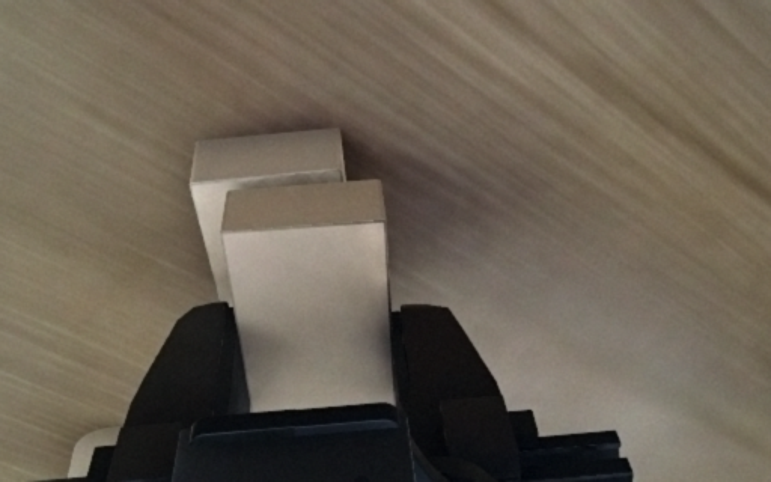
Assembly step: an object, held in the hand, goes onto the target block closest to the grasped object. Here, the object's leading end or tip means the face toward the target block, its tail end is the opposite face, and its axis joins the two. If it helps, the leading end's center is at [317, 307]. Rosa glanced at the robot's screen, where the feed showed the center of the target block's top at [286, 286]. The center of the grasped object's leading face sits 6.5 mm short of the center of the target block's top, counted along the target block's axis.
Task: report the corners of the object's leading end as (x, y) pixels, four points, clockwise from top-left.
[225, 189], [380, 177], [394, 406], [264, 417]
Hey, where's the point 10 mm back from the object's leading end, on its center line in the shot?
[317, 338]
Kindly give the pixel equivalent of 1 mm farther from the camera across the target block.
3.3
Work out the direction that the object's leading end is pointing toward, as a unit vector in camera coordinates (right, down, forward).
[-0.07, -0.55, 0.83]
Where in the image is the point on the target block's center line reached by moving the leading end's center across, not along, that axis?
[286, 308]
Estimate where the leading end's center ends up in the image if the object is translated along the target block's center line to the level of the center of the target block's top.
[317, 286]
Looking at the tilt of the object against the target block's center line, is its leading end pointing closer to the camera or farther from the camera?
farther
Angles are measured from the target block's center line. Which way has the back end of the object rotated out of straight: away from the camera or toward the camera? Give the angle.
Toward the camera, 8°
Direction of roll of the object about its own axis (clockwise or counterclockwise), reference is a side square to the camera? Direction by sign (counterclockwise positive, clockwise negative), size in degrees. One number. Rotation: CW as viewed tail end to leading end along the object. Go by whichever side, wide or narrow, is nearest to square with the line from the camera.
5
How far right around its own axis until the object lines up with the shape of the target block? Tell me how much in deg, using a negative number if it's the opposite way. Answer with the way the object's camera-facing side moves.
-1
